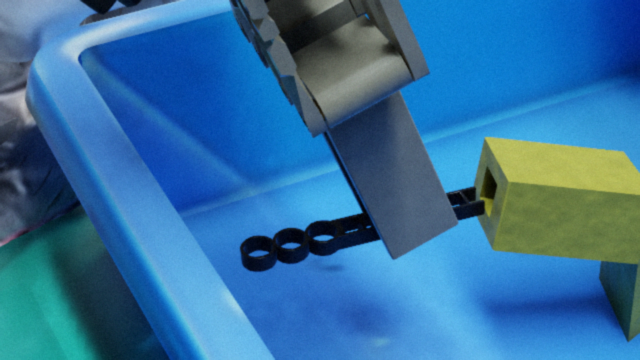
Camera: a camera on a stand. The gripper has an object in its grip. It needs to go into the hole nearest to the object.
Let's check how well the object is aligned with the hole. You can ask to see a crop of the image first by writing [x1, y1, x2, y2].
[410, 120, 550, 260]
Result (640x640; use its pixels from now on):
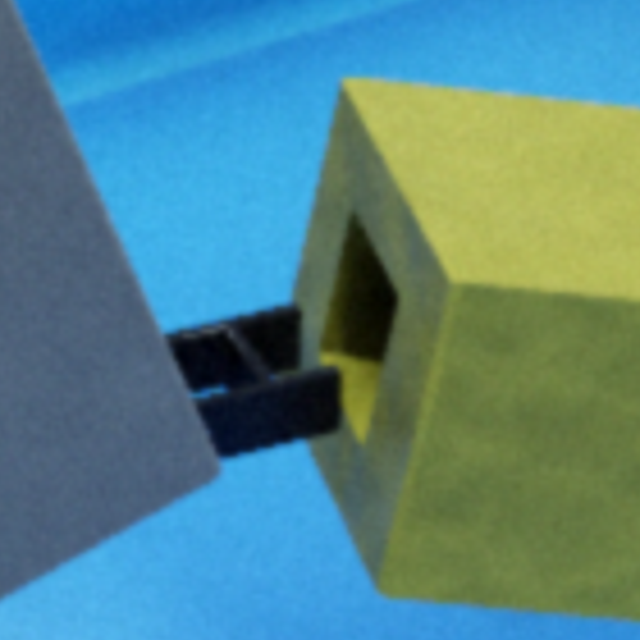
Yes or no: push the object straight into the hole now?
No. Swing the object's rear end 18° toward the top of the picture and 3° further from the camera, pivoting on its leading end. Turn it 11° anticlockwise, as seen from its rear end. Shift the object 3 mm toward the top of the picture. Then slide it straight in.
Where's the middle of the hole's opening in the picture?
(357, 326)
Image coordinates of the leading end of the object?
(317, 366)
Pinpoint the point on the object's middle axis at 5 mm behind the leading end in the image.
(241, 384)
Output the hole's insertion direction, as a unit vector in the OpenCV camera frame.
[0.98, 0.10, 0.17]
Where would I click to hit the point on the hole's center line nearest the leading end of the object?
(317, 322)
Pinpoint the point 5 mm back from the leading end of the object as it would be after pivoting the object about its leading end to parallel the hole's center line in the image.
(239, 358)
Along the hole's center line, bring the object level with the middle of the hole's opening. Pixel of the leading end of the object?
(358, 370)
